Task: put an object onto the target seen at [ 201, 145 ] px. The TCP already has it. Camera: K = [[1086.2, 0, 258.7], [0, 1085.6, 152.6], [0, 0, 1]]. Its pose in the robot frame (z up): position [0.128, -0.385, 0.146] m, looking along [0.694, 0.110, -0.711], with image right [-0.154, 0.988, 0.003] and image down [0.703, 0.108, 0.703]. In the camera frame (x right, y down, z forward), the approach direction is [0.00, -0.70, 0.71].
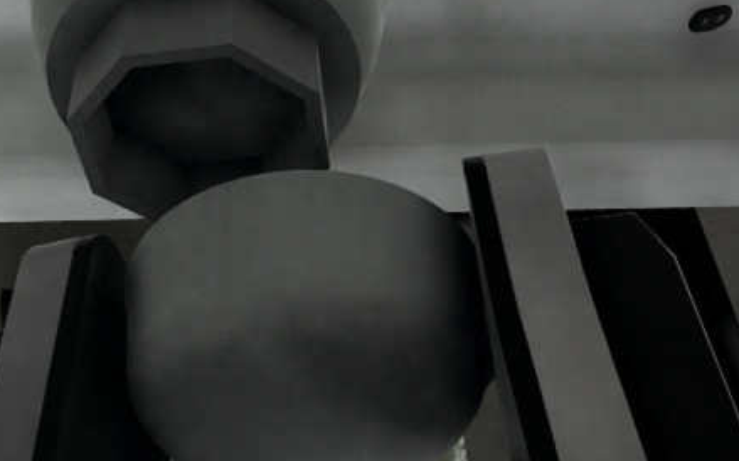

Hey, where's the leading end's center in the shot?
(304, 300)

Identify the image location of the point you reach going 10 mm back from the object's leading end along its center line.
(306, 397)

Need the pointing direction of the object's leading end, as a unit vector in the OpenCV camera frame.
[0.01, -0.67, 0.74]

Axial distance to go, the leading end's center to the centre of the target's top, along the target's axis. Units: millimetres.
15.0 mm

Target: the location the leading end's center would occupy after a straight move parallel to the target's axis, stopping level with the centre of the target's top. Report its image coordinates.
(299, 176)

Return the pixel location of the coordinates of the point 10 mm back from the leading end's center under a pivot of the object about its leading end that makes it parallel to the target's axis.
(308, 400)

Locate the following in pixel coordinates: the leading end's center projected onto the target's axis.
(194, 270)

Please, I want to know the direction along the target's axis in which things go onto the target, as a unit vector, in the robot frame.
[0.00, 0.00, -1.00]

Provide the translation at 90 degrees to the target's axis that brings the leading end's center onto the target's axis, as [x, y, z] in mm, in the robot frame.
[-2.7, -9.8, 0.0]

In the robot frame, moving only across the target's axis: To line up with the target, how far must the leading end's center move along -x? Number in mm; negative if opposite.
2.7

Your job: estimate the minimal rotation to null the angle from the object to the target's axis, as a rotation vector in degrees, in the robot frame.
[-1, 2, 0]

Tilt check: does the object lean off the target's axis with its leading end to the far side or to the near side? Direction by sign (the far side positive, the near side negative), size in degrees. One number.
2.3

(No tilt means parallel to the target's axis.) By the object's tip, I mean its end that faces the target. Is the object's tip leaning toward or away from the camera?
It's leaning away from the camera.

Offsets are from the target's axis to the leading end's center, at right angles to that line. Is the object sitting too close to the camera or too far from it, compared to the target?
Too far

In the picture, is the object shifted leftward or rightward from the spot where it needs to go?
It's shifted rightward.

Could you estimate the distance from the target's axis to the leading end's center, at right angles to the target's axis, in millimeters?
10.1 mm

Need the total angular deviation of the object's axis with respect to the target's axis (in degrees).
2.3°
